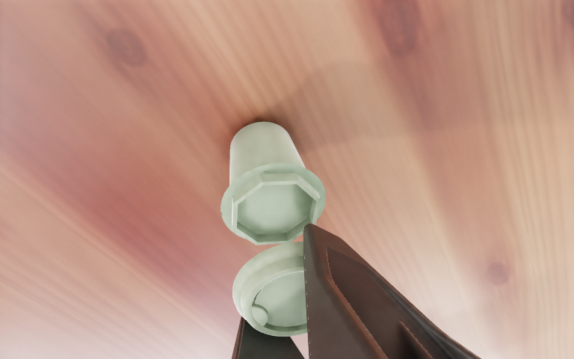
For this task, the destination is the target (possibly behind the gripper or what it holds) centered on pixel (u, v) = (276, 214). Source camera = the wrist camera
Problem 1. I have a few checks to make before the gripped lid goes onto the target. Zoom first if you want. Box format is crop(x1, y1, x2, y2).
crop(130, 139, 350, 359)
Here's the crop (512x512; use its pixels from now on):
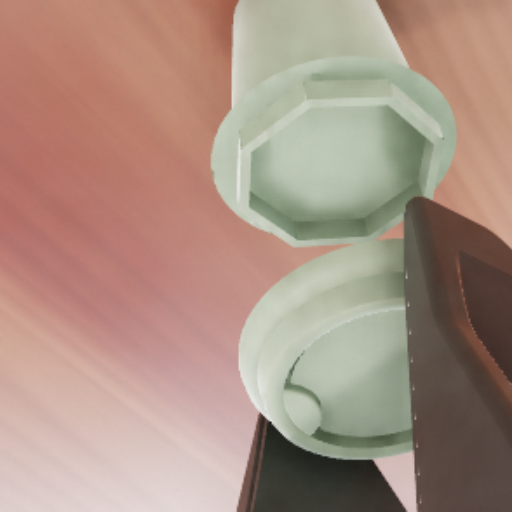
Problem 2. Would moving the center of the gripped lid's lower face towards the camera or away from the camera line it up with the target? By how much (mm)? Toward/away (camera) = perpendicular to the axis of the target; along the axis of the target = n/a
8.6 mm towards
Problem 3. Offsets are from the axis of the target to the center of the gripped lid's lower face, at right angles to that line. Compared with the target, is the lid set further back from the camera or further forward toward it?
Further back
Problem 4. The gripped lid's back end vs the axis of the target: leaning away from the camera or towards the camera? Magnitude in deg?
4° towards
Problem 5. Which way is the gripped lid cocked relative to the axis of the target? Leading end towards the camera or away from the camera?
Away
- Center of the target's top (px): [340, 176]
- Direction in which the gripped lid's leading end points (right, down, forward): [-0.17, -0.58, 0.80]
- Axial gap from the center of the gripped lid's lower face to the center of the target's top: 22.1 mm
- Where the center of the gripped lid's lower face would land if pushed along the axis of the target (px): [349, 217]
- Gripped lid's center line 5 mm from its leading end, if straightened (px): [384, 371]
